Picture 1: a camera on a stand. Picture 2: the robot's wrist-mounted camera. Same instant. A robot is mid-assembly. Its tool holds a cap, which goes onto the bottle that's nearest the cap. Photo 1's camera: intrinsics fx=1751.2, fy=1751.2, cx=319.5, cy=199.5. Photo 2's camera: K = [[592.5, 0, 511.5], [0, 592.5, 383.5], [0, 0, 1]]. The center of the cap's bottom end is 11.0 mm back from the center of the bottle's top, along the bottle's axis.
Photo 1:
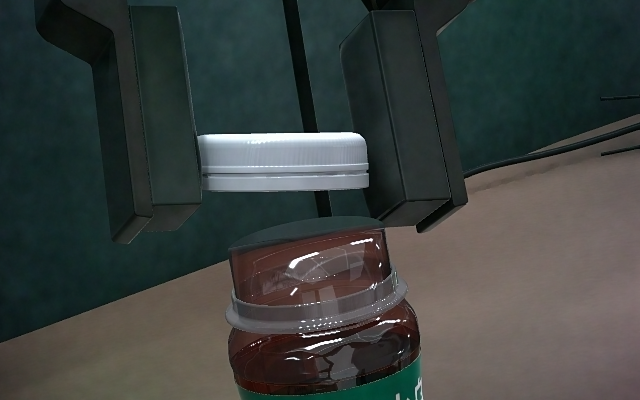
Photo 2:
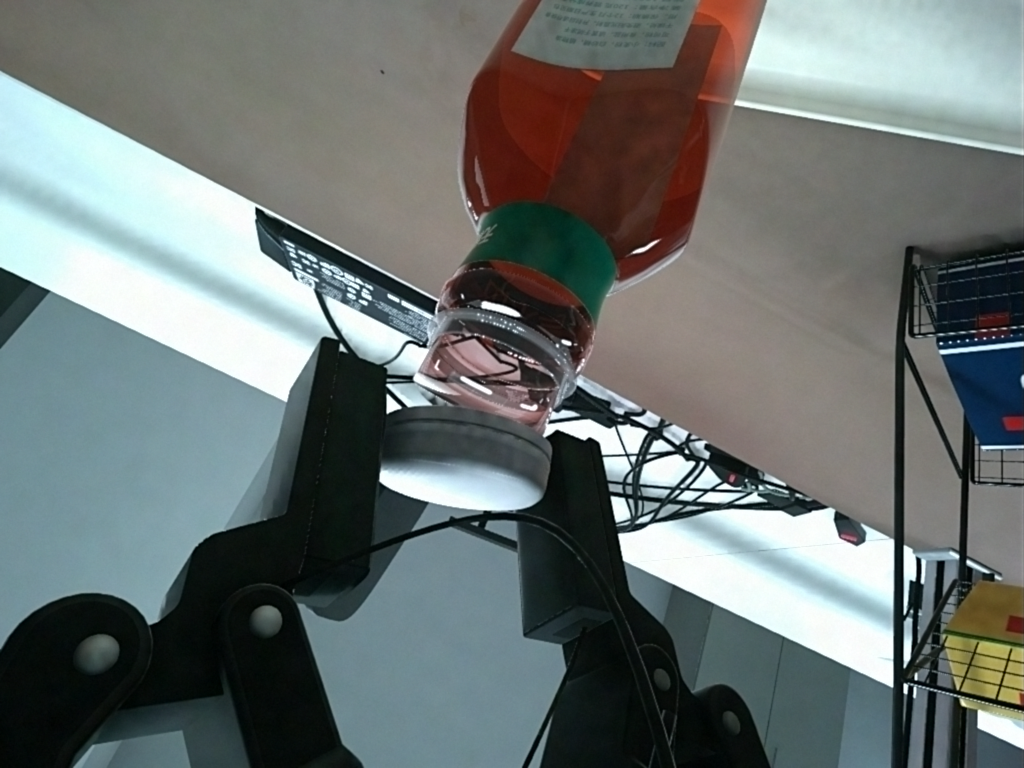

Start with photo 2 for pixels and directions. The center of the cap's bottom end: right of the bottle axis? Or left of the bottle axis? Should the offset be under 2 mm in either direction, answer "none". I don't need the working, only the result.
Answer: none
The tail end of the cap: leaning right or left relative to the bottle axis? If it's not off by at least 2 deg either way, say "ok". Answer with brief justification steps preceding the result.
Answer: Leading end at (465, 439)
10 mm back along its center line: (458, 481)
If it were straight, that would be at (448, 478)
The difference has a component of 10.5 px right
At about 4.45 px/mm, that's 10.5 / 4.45 = 2.4 mm
Its tail end leans asin(2.4 / 10) = 14° that way, so its leading end points left
So: Right
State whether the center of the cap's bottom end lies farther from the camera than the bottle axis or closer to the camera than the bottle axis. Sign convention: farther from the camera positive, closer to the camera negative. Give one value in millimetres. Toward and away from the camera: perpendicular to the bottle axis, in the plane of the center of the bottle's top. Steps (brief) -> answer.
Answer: Photo 2: leading end at (465, 439), bottle at (478, 407)
Photo 1: leading end at (278, 188), bottle at (305, 238)
Let g be the gap along the axis, d the offset away from photo 2's camera, and s the offset to the right in photo 2
s ≈ 0.4 mm
In photo 2 it looks 8.0 mm out along the axis: 0.94 g + 0.35 d = 8.0
In photo 1 it looks -4.2 mm across the axis (right is positive): 0.68 d + 0.73 s = -4.2
Solving: g = 11.0 mm, d = -6.6 mm
So: -6.6
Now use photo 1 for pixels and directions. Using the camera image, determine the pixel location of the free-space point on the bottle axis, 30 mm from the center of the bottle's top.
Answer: (284, 106)
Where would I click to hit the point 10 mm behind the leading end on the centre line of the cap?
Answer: (278, 143)
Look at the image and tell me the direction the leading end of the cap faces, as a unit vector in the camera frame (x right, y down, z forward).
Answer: [0.02, 1.00, 0.04]
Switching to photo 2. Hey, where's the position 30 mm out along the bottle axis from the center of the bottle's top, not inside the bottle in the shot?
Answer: (427, 519)
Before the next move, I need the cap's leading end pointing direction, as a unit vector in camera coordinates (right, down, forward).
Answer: [0.13, -0.90, 0.42]
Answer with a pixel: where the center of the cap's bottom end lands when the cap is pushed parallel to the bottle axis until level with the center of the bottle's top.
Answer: (483, 399)
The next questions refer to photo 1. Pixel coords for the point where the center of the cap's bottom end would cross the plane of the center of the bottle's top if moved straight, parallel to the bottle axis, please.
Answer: (286, 235)
